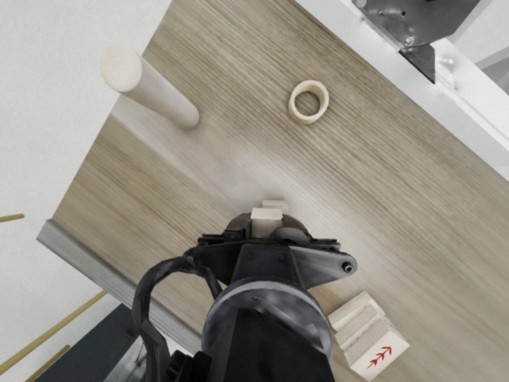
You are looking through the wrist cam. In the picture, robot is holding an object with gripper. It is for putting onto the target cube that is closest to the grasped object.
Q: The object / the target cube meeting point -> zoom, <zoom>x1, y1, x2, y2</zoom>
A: <zoom>220, 180, 320, 280</zoom>
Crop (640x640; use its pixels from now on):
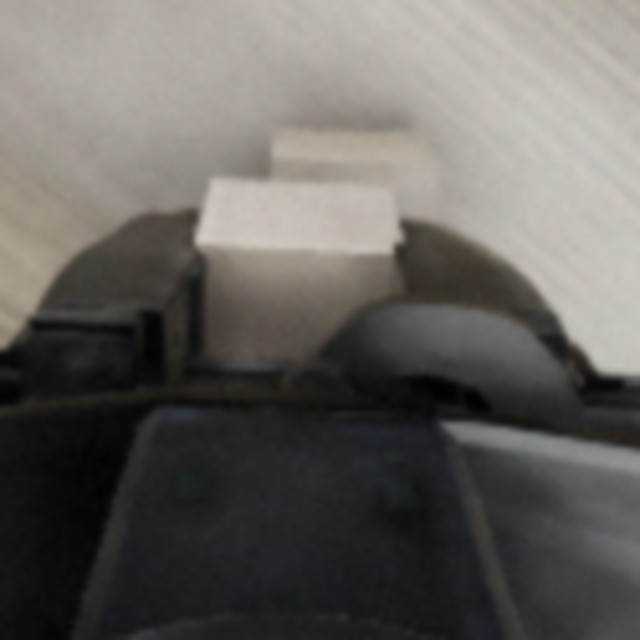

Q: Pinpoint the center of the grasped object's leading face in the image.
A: (296, 264)

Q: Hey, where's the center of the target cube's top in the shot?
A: (352, 242)

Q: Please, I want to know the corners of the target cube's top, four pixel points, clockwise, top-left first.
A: (269, 157), (442, 163), (434, 327), (265, 320)

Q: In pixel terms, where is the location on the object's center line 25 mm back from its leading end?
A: (296, 335)

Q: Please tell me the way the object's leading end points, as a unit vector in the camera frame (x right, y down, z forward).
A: [0.08, -0.20, 0.98]

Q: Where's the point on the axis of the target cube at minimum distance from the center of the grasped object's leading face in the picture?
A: (355, 255)

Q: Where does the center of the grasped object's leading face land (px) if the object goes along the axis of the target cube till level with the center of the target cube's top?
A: (296, 251)

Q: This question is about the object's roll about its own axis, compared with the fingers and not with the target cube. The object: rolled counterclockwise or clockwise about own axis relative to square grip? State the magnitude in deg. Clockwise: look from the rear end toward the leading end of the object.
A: Clockwise, 1°

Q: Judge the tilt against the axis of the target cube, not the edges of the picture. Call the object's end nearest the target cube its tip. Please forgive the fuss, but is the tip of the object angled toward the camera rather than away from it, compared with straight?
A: Yes

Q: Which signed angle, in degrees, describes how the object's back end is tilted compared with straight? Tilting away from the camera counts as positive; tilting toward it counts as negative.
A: +5°

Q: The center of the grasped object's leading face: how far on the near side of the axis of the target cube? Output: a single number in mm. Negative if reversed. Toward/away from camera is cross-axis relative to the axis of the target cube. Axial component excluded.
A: -1

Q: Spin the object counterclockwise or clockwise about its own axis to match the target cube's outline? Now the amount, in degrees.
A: 0°

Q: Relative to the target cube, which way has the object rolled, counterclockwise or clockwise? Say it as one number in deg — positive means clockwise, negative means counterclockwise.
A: 0
